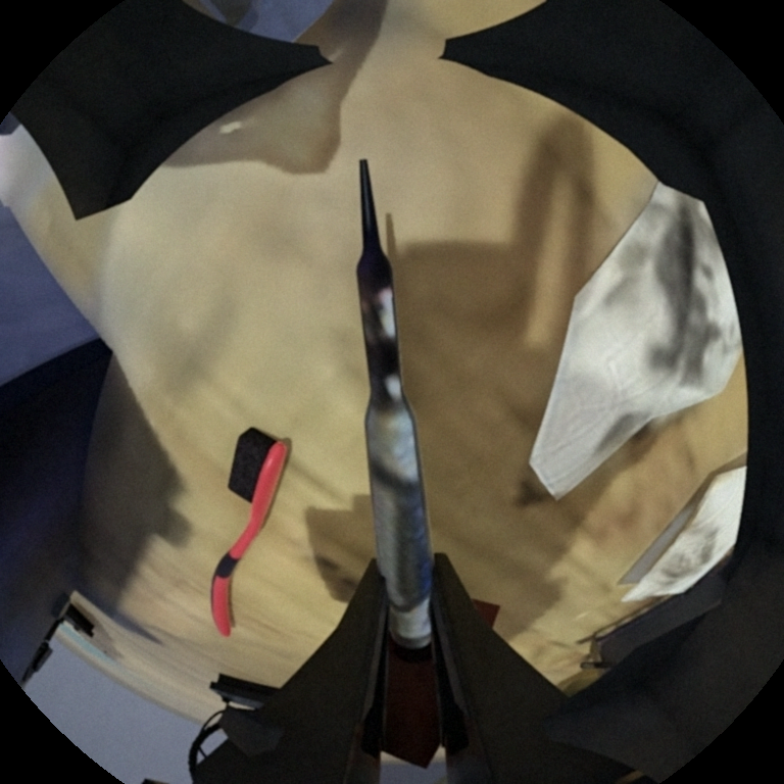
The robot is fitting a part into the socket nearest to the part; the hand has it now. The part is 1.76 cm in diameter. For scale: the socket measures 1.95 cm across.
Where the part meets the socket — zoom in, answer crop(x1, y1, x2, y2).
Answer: crop(310, 530, 480, 700)
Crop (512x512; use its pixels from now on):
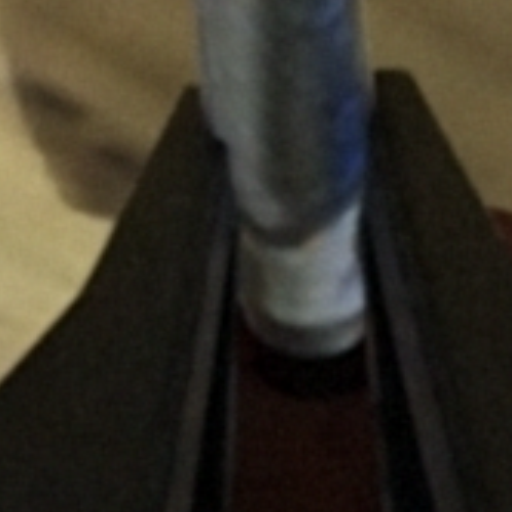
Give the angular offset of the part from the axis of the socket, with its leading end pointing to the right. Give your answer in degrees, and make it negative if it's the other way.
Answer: 0
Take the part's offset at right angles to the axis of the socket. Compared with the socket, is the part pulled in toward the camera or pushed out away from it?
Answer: Pushed out
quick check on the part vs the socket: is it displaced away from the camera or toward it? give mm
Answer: away from the camera, 4 mm
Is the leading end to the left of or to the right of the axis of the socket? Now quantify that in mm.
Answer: 0 mm
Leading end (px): (311, 301)
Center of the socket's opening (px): (318, 333)
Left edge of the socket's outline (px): (240, 340)
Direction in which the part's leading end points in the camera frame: [0.09, 0.91, 0.39]
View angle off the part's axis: 25°
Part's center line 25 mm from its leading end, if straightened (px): (300, 212)
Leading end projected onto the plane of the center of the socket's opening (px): (311, 305)
